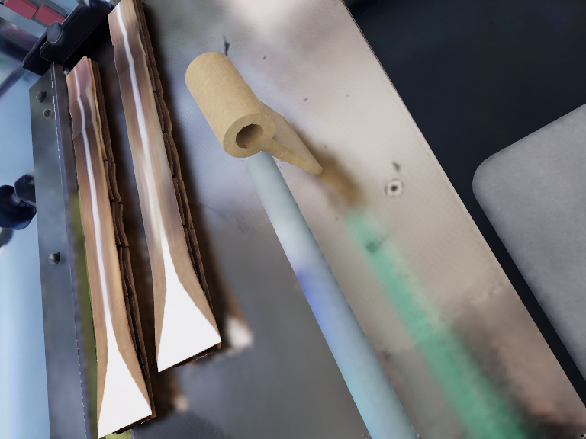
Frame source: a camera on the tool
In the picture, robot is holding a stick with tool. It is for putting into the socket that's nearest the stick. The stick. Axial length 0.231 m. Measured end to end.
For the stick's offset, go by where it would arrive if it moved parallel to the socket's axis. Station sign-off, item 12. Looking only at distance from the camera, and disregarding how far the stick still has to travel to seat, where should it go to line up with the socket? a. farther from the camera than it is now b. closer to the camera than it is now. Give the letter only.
b
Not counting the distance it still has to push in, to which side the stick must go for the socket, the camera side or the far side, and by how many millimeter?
To the camera side, 7 mm.
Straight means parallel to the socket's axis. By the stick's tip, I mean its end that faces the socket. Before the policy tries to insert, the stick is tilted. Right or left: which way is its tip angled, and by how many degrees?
Right, 5 degrees
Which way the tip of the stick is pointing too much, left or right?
It points too much to the right.
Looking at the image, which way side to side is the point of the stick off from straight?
Right
